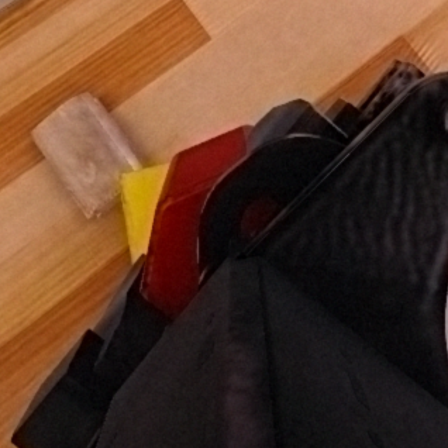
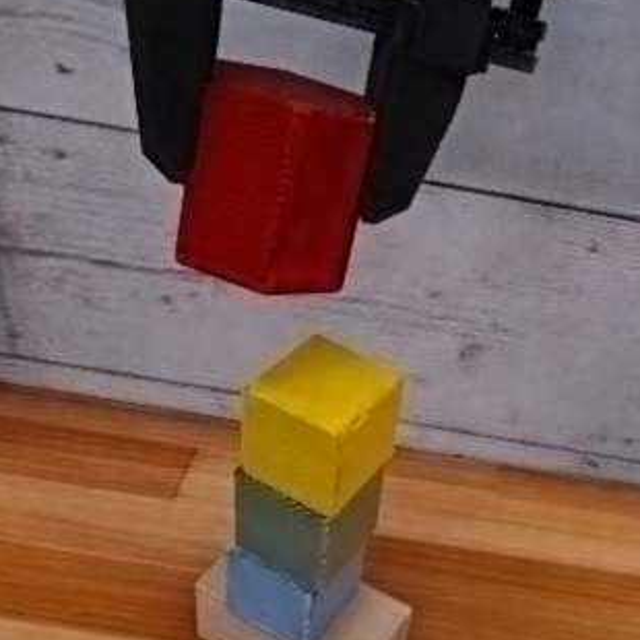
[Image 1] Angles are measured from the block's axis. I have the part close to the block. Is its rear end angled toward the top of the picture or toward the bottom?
Bottom

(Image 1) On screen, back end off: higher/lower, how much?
Lower, 15°

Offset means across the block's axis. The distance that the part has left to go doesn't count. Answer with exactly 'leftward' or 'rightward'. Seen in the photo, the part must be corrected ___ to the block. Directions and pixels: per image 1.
leftward

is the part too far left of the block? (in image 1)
no

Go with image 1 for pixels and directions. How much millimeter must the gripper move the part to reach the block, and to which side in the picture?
20.9 mm to the left

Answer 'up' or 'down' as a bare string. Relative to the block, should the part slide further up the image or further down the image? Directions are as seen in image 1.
down

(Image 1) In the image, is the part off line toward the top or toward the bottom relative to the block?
Toward the top

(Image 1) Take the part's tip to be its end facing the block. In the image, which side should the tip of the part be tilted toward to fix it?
Right

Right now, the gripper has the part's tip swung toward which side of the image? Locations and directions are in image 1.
Left
